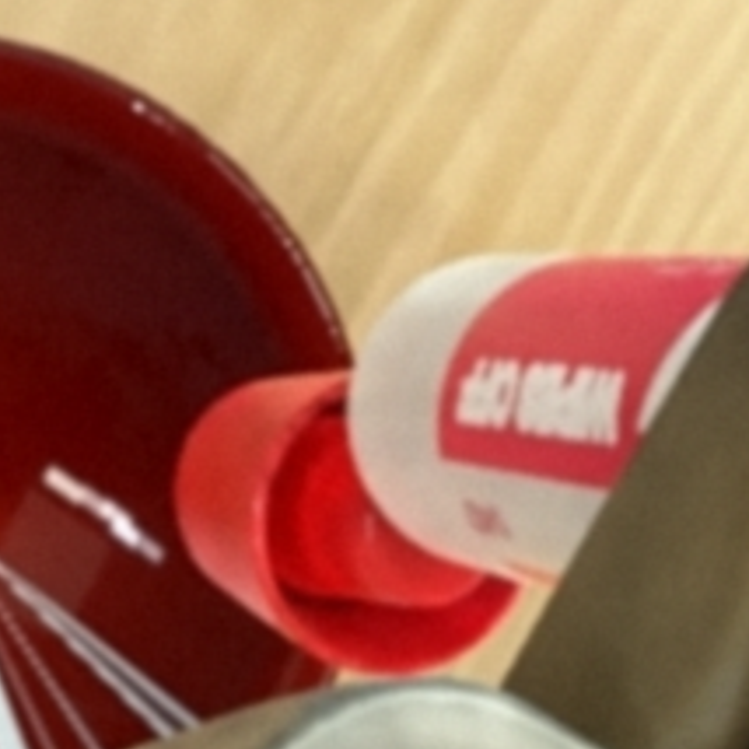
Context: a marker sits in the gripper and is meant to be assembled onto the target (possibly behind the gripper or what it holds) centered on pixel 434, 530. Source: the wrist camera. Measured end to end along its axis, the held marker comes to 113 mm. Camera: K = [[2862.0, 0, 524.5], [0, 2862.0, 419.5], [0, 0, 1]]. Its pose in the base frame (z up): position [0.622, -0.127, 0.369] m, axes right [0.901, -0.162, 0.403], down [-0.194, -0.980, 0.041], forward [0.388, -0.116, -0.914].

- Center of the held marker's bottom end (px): (491,410)
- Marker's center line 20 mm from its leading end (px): (615,427)
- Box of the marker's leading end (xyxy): [343, 256, 635, 564]
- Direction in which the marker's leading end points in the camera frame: [-0.33, -0.05, 0.94]
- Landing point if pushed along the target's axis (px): (484,409)
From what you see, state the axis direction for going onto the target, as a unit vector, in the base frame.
[0.00, 0.00, -1.00]
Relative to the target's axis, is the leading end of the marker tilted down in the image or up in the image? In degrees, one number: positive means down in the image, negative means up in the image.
-0.9
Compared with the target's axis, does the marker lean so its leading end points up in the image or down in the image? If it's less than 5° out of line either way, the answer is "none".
none
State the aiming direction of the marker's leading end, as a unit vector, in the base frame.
[0.07, -0.01, -1.00]
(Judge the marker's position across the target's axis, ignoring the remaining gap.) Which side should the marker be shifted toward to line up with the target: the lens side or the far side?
the lens side
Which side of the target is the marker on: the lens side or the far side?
the far side
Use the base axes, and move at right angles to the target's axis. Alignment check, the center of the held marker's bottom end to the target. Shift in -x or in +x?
-x
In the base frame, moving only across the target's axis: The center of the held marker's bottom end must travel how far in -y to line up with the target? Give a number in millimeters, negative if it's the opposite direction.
6.4
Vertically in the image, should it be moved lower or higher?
Lower
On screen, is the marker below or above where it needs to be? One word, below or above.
above
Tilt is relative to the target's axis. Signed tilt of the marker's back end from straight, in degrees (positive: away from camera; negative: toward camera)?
-4.2°
